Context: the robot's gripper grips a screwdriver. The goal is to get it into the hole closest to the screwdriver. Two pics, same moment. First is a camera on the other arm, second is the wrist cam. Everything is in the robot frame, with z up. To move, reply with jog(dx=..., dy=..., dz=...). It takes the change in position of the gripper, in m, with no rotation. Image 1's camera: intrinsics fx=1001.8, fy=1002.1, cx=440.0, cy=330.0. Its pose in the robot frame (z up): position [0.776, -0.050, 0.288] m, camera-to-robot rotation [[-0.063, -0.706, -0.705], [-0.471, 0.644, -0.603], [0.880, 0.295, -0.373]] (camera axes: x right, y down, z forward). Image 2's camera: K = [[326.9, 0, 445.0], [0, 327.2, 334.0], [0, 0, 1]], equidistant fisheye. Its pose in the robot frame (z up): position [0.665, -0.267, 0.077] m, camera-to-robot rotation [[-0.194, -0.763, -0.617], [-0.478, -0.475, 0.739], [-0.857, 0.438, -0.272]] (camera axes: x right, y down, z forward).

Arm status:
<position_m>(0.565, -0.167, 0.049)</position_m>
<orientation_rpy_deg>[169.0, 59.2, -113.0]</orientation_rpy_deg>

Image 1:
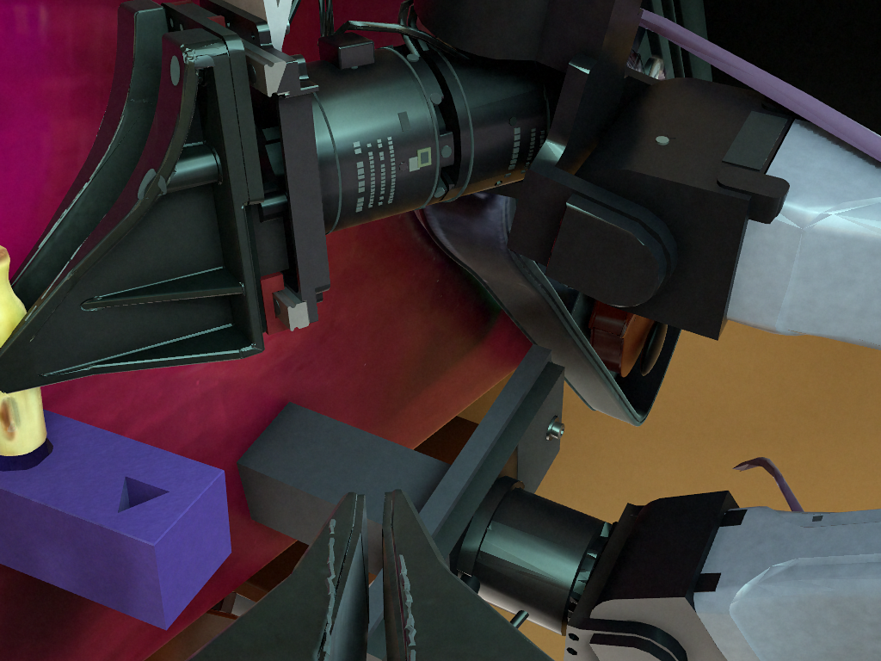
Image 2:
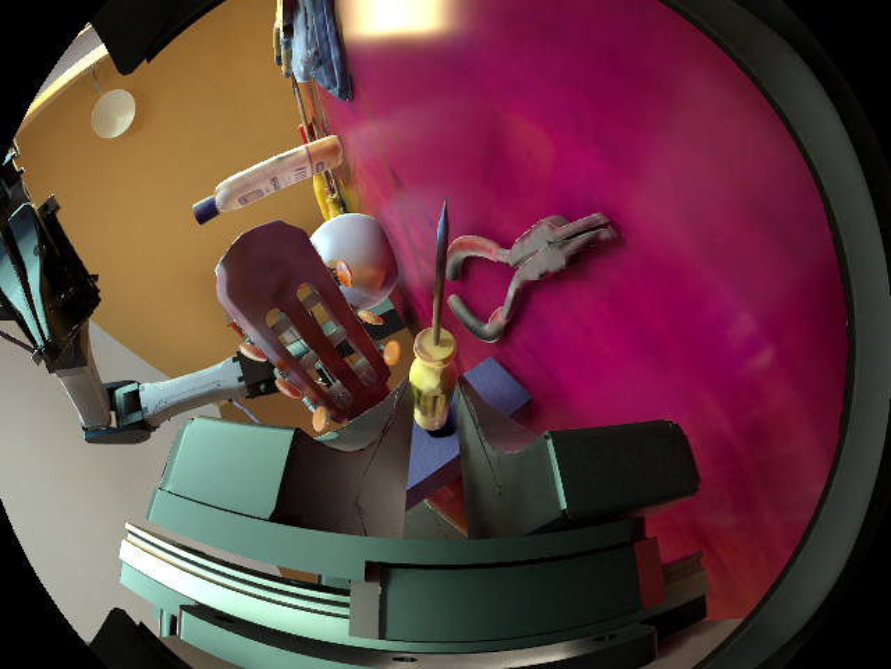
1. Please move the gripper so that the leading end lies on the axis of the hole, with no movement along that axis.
jog(dx=-0.001, dy=-0.002, dz=-0.004)
